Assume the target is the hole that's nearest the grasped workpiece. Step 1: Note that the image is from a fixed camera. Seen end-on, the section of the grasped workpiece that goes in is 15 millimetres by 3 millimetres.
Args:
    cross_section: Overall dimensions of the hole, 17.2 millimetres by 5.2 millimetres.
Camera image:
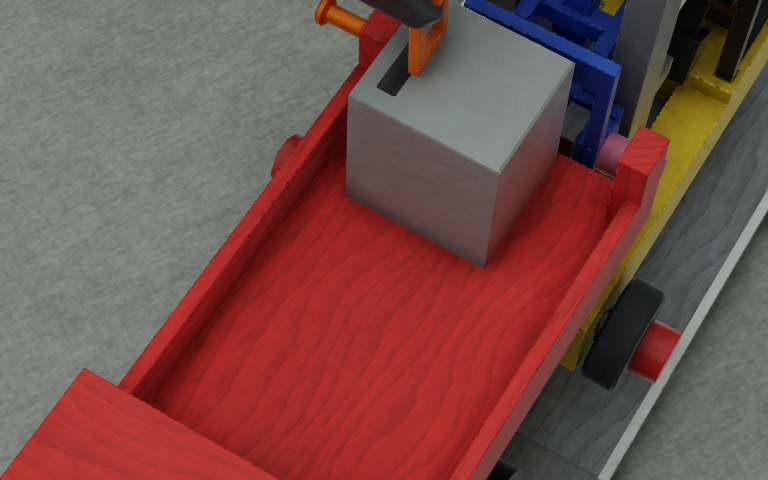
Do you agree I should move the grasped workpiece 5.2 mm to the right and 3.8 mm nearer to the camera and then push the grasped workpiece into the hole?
No. That move goes the wrong way. Twist the grasped workpiece 4.2 degrees clockwise, as seen from its back end. Move the grasped workpiece 5.2 mm to the left and 3.8 mm nearer to the camera. Then guide it straight in.

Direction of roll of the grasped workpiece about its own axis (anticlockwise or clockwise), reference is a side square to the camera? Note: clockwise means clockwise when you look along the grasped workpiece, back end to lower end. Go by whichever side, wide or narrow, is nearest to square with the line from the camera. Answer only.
Clockwise

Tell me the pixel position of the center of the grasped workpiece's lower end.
[427, 52]

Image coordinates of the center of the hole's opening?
[404, 66]

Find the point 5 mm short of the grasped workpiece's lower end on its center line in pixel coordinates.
[428, 39]

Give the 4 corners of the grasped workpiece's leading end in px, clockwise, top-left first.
[436, 26], [447, 31], [418, 78], [407, 73]

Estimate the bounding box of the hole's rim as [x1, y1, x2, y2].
[375, 35, 432, 97]

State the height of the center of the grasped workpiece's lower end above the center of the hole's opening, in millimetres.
0.9

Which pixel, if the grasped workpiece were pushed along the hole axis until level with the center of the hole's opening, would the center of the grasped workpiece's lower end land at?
[427, 54]

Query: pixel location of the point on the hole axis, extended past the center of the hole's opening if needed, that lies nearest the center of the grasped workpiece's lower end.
[404, 63]
